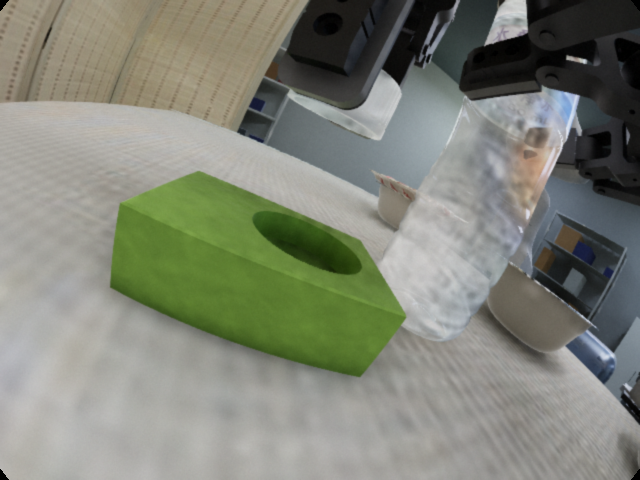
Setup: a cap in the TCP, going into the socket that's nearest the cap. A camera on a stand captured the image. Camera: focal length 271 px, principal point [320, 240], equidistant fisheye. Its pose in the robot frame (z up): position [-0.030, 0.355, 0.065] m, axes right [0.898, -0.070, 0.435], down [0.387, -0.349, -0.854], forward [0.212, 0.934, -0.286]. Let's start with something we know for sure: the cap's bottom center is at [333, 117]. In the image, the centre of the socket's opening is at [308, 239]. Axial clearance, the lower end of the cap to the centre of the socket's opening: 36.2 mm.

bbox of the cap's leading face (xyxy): [287, 94, 380, 140]
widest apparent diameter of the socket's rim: 121 px
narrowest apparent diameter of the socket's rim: 37 px
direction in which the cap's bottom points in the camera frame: [-0.44, 0.84, 0.31]
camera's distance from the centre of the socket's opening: 8.1 cm
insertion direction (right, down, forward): [-0.44, 0.85, 0.29]
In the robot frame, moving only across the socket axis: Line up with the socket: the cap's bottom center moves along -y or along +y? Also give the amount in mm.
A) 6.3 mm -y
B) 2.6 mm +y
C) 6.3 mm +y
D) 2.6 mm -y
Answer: A
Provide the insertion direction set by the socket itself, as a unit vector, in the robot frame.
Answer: [0.00, 0.00, -1.00]
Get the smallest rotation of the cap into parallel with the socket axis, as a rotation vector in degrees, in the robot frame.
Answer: [-2, 0, 0]
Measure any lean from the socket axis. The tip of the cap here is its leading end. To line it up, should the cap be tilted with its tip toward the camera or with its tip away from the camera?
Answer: Tilt it 2° with its tip toward the camera.
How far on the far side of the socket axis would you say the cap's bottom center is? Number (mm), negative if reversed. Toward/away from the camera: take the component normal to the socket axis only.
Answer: 5.2
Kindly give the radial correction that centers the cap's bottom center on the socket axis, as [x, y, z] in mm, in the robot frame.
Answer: [8.7, -6.3, 0.0]
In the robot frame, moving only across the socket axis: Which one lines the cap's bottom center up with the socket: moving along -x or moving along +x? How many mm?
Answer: 8.7 mm +x
